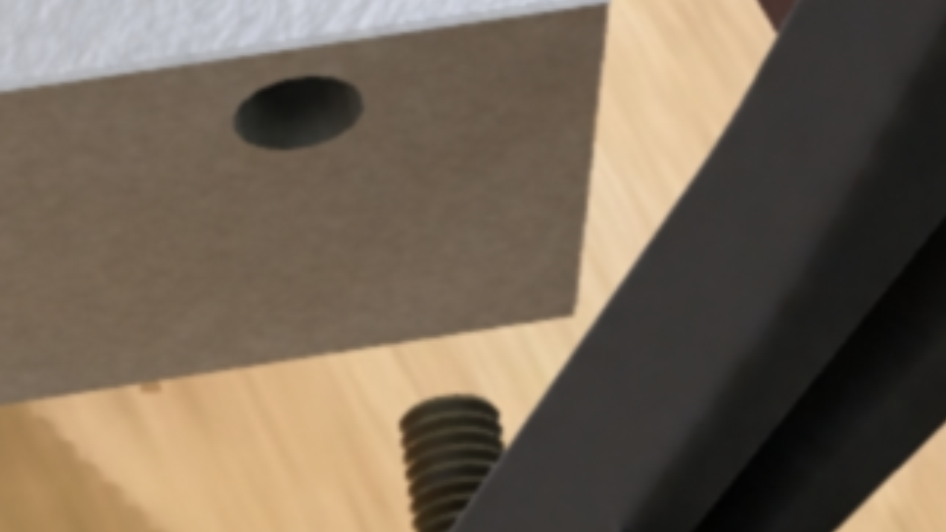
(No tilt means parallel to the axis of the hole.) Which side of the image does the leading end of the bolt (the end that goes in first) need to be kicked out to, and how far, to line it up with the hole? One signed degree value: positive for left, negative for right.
3.5°
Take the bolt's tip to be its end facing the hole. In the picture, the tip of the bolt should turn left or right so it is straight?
left
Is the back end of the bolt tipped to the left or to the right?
left
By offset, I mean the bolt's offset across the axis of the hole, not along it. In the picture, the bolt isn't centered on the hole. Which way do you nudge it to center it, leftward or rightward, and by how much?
Leftward, 5.0 mm
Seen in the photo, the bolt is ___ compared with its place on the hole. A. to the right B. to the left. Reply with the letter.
A
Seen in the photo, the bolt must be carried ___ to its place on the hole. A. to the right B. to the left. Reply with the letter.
B
